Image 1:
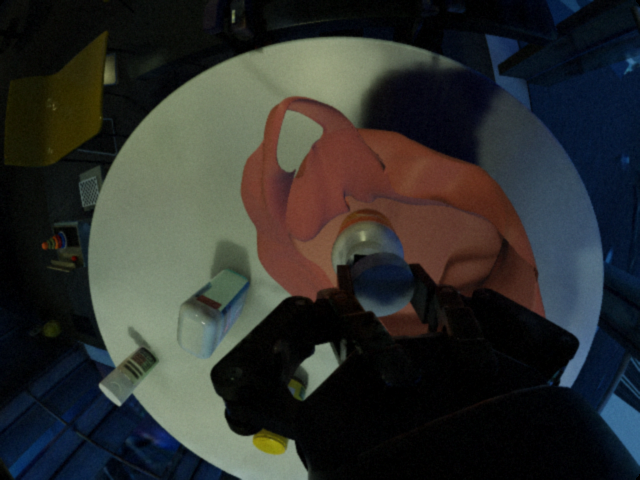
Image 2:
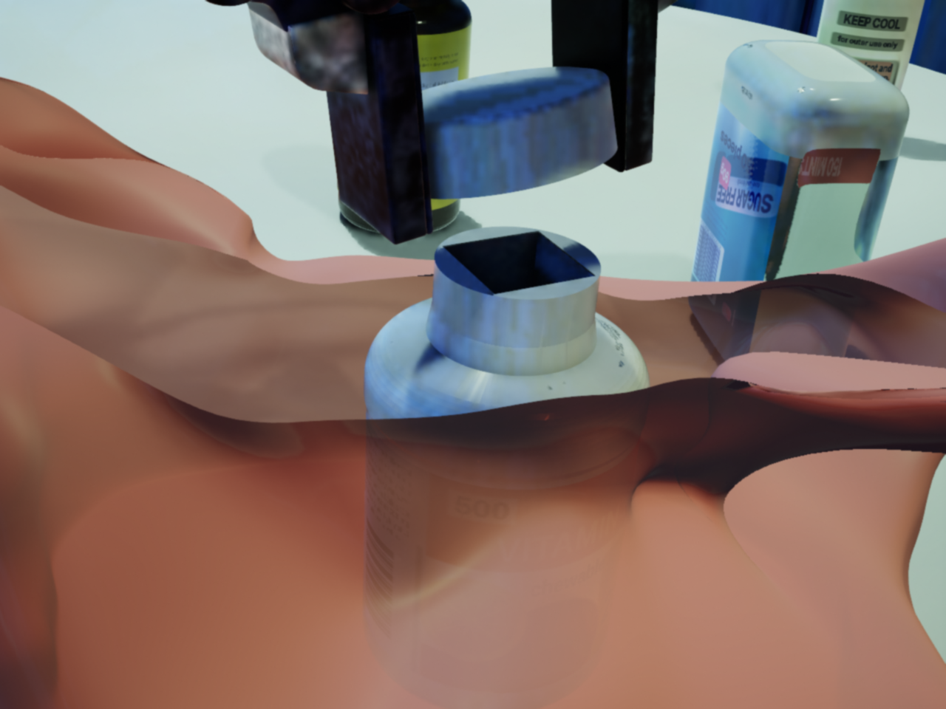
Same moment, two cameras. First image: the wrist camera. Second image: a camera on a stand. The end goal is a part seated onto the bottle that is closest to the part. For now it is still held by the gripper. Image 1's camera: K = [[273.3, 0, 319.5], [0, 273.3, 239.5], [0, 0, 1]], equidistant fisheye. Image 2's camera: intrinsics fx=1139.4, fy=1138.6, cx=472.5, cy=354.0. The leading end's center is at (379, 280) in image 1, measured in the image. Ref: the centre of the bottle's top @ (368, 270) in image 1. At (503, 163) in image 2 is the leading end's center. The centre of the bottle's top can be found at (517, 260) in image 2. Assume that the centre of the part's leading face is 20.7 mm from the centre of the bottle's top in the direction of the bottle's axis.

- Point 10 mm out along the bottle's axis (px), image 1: (368, 275)
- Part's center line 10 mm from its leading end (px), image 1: (382, 290)
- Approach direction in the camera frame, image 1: [0.14, -0.27, 0.95]
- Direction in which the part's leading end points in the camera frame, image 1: [0.01, -0.48, 0.88]
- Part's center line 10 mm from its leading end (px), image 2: (494, 106)
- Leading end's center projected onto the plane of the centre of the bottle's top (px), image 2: (495, 270)
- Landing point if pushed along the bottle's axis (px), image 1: (377, 267)

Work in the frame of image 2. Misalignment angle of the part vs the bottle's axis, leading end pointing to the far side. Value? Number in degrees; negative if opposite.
-7

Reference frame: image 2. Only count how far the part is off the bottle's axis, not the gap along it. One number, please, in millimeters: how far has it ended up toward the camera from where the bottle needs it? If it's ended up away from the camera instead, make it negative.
+5.2 mm

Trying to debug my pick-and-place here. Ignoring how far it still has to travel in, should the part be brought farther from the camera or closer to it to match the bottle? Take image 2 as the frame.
Farther

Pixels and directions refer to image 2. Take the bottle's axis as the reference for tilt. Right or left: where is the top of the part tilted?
left

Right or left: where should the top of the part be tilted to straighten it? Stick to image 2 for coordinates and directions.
right

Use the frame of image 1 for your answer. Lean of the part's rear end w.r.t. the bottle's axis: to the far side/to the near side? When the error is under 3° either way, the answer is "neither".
Far side
